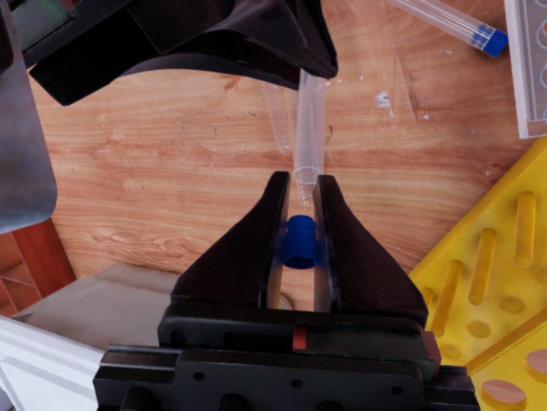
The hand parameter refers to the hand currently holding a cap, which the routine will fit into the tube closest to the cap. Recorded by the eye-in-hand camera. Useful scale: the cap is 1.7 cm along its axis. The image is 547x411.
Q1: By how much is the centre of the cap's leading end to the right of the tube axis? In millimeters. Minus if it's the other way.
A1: -2.0
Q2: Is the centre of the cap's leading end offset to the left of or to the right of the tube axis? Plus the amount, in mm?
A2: 2.0 mm left
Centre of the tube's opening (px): (308, 175)
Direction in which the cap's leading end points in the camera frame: [0.07, -0.87, 0.49]
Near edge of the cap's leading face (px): (301, 213)
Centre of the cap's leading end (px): (301, 220)
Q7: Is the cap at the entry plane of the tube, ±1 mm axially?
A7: No
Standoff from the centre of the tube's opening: 20.1 mm
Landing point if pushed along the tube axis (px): (303, 175)
